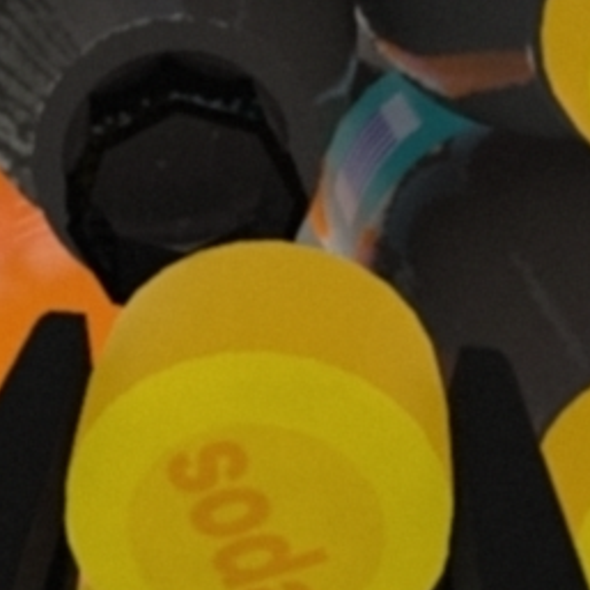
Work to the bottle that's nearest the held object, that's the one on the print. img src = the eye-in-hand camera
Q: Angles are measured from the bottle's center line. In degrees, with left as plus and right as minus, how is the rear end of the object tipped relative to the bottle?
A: +9°

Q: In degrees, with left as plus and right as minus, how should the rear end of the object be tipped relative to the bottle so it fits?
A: -9°

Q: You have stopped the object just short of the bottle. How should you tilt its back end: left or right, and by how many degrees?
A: Right, 9°

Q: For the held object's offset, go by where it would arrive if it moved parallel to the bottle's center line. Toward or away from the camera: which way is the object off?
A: Away from the camera

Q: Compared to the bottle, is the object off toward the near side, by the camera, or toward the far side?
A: Toward the far side, 5.6 mm.

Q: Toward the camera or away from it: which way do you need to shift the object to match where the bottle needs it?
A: Toward

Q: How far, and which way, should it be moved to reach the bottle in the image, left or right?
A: 3.4 mm left

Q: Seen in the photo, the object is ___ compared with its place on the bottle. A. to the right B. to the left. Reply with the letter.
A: A

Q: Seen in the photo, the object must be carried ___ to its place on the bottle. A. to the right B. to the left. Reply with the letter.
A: B
